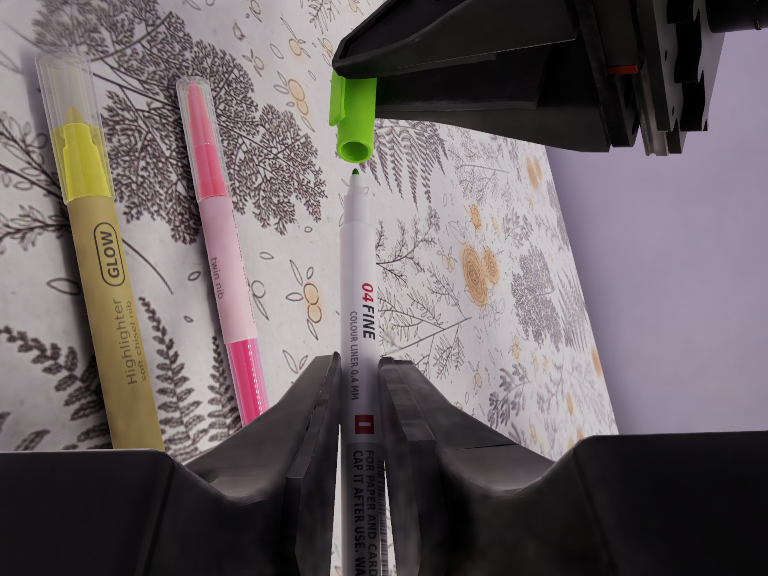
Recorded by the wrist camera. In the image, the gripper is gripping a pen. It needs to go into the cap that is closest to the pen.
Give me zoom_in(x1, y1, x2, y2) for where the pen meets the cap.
zoom_in(280, 130, 400, 250)
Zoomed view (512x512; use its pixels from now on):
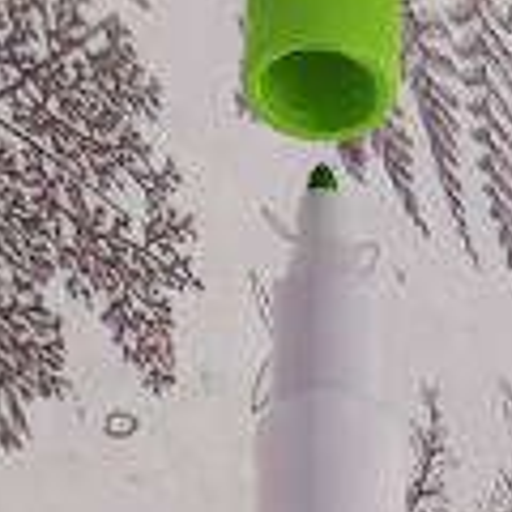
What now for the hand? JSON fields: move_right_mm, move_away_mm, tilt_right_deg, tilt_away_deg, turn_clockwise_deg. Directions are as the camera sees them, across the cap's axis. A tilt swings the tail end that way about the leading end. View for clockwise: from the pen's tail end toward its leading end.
{"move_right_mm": -0.6, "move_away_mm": -4.3, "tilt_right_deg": -4, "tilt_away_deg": 1, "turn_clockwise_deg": 0}
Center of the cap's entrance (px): (318, 90)
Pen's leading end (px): (321, 164)
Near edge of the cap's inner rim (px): (320, 50)
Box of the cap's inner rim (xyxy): [259, 50, 376, 129]
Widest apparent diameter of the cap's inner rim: 117 px
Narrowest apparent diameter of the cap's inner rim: 79 px
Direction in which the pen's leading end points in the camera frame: [-0.04, -0.87, 0.49]
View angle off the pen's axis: 49.5°
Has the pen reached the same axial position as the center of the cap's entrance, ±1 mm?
No
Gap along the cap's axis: 3 mm
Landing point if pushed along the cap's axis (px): (323, 130)
